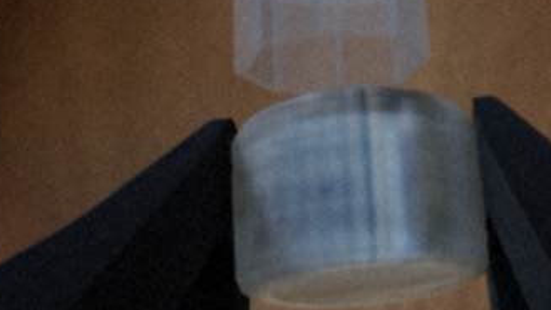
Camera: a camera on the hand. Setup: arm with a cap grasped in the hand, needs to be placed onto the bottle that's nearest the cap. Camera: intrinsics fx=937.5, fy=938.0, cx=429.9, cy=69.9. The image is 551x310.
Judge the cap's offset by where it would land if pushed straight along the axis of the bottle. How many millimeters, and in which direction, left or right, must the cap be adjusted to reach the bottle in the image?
2 mm, left
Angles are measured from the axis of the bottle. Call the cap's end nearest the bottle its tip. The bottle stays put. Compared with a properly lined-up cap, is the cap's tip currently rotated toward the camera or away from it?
The tip is rotated 4° away from the camera.
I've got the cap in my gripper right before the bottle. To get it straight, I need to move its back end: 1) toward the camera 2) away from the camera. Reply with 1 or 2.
2
